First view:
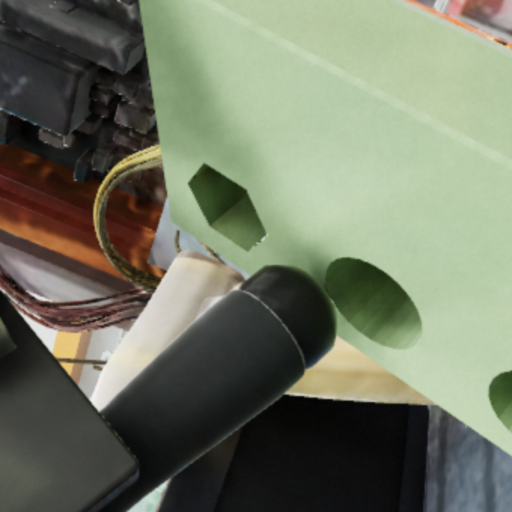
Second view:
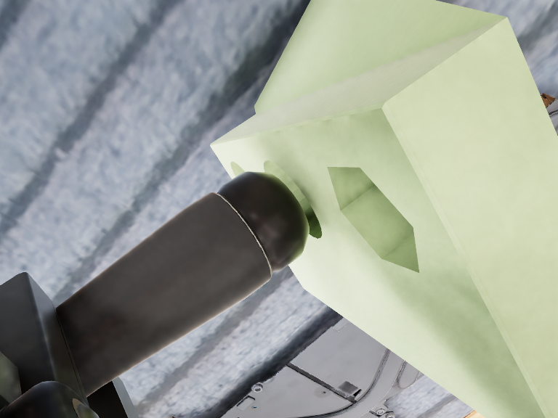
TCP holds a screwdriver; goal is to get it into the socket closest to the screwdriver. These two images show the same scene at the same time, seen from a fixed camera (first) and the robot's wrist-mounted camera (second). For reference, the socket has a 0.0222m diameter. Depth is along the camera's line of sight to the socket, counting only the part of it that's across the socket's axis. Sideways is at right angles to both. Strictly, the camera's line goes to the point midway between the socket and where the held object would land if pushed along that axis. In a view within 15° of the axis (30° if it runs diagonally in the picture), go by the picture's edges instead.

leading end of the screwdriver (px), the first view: (314, 293)
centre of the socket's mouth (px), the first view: (372, 304)
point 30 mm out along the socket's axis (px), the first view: (269, 415)
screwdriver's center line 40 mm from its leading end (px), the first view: (153, 428)
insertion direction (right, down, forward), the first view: [0.62, -0.61, 0.48]
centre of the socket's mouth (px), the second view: (291, 200)
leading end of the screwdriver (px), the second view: (290, 201)
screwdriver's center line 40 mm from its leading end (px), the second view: (119, 319)
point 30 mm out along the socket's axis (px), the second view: (185, 276)
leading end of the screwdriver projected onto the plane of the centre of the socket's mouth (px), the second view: (302, 192)
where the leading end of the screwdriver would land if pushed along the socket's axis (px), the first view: (324, 283)
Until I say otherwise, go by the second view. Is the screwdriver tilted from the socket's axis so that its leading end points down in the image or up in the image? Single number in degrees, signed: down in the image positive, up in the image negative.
0.9
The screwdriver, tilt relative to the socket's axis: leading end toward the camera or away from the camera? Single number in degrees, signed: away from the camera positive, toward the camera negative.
6.5
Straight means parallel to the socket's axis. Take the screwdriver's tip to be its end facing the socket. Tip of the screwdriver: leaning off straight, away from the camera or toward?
Away
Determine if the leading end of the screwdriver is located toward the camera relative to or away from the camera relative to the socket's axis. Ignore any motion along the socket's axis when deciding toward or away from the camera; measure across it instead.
toward
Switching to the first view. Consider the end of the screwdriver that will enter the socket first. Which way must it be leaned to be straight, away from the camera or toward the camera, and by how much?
Away from the camera, 4.5°
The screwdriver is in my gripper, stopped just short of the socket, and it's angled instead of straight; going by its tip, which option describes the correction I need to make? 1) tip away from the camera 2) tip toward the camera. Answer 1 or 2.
1
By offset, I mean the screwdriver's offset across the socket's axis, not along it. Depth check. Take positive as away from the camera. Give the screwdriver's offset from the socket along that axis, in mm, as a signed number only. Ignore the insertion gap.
+7
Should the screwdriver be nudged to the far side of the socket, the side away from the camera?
No
